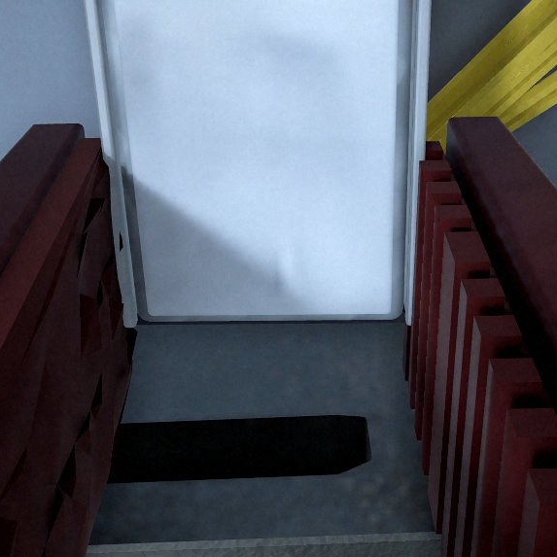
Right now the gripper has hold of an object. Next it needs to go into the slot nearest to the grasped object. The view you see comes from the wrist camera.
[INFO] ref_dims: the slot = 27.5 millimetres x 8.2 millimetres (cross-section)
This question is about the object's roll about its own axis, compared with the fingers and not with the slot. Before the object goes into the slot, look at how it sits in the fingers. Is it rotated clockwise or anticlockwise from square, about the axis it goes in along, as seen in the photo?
It's rotated clockwise from square.
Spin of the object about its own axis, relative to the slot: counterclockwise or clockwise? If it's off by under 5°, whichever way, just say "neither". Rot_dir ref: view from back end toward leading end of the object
neither
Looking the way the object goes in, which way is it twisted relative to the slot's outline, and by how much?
Clockwise, 2°
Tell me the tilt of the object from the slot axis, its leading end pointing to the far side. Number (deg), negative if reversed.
-1
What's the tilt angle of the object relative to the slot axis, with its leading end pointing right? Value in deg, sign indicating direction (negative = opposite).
-1
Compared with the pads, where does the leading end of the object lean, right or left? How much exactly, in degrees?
Right, 1°
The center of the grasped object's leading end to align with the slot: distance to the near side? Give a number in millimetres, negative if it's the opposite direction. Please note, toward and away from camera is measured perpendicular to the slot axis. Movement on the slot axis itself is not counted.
0
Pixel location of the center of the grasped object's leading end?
(271,321)
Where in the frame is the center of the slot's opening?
(210,448)
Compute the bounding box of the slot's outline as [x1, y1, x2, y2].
[40, 413, 374, 486]
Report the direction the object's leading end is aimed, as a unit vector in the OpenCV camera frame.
[0.03, 0.89, 0.46]
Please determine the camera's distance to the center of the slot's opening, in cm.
8.4 cm
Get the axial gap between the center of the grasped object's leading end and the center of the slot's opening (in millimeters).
12 mm
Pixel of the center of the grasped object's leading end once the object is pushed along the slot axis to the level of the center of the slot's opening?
(278,442)
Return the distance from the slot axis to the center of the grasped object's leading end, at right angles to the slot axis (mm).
6 mm
